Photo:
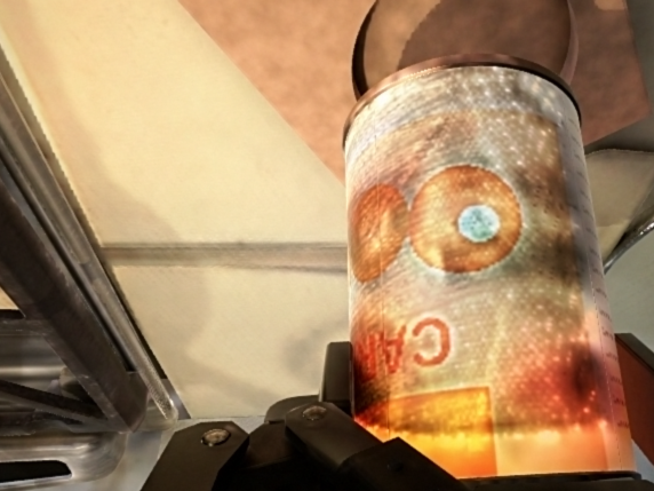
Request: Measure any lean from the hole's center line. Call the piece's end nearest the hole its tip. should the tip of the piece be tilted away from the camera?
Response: yes
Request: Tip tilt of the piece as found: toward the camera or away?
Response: As found, the tip is tilted 17° toward the camera.
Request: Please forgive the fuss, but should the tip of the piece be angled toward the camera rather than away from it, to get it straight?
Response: No
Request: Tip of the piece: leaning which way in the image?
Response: Right
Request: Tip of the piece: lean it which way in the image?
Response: Left
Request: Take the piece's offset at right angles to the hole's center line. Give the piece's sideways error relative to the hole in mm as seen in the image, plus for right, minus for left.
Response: -6.4 mm
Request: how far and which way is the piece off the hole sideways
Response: 6.4 mm left
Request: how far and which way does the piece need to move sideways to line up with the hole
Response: 6.4 mm right
